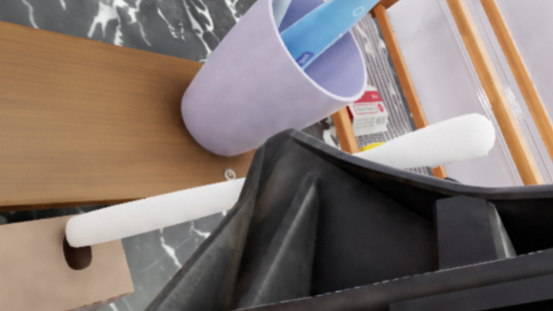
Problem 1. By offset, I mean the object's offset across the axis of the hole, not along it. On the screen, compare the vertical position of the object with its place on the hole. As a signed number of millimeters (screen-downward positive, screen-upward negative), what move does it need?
+5.1 mm
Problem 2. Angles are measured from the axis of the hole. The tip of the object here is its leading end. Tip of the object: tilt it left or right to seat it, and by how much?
Right by 14°
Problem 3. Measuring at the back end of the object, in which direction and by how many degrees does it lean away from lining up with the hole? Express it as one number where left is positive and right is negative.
-14°
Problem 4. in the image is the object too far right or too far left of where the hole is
too far left
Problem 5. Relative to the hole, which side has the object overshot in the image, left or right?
Left
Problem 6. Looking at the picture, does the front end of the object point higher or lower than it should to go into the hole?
higher
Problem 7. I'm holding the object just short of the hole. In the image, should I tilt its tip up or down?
Down
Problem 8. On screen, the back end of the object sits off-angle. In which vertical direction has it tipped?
Down
